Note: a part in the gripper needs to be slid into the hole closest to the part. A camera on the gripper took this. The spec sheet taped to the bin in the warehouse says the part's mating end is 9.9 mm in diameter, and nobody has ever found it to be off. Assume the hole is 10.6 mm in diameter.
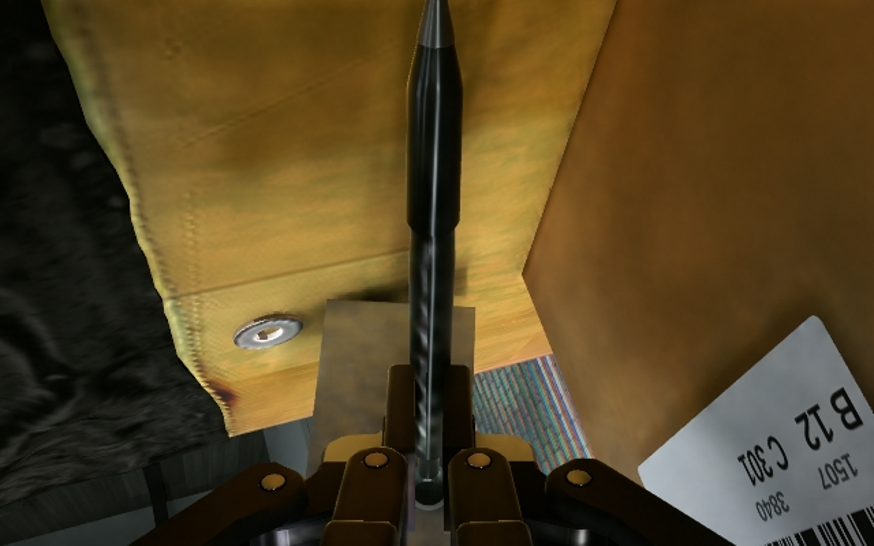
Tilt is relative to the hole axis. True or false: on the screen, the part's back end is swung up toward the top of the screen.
True
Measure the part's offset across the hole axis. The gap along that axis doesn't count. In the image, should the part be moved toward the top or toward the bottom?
Bottom
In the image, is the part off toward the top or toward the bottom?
Top
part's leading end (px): (428, 470)
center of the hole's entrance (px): (428, 486)
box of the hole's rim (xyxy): [410, 467, 447, 505]
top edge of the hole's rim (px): (428, 467)
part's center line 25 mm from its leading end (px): (429, 419)
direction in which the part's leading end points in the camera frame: [-0.02, 0.72, 0.70]
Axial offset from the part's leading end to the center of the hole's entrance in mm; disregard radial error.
Can't tell exactly when looking along the axis: about 0 to 22 mm. A look from the side would help.
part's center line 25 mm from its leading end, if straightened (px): (429, 450)
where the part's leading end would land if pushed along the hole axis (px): (428, 471)
